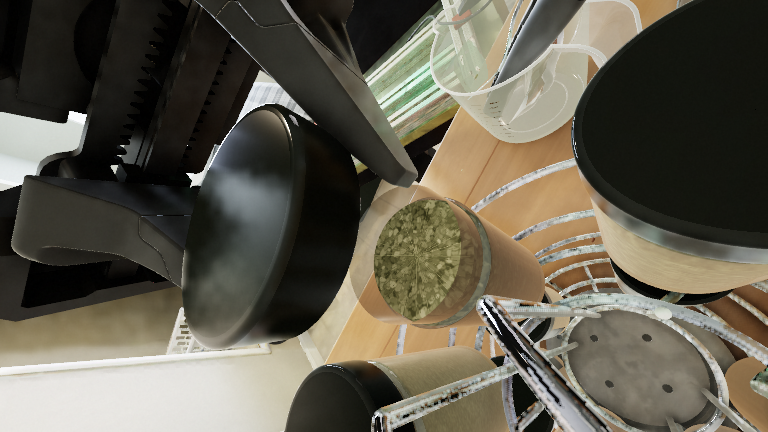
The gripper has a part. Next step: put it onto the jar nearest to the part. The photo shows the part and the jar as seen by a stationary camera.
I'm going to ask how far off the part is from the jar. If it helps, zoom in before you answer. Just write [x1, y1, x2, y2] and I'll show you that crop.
[140, 42, 530, 432]
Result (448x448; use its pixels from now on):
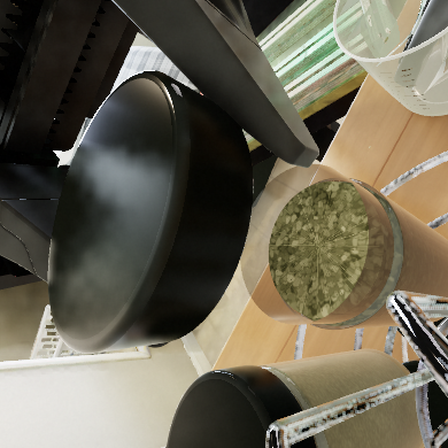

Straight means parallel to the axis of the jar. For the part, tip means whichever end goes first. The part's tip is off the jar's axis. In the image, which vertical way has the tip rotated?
Up

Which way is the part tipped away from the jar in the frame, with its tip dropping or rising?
rising

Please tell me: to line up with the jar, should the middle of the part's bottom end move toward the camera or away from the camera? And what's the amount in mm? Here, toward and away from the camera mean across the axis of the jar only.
5.2 mm toward

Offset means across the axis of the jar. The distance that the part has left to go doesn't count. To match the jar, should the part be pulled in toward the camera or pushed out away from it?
Pulled in

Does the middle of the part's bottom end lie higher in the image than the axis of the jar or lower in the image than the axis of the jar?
Lower

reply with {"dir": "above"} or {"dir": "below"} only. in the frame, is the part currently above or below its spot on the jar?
{"dir": "below"}

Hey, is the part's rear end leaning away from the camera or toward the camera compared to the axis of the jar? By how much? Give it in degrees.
4° toward

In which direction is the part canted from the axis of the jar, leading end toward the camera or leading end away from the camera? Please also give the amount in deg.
4° away
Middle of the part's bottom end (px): (168, 213)
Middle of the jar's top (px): (317, 245)
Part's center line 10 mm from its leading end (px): (113, 202)
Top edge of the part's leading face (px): (199, 102)
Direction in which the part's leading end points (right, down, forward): [0.62, 0.22, 0.75]
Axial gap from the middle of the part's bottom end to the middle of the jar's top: 41.8 mm
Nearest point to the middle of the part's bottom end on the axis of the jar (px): (185, 205)
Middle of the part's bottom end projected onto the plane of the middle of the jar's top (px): (301, 249)
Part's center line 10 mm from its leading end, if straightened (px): (113, 198)
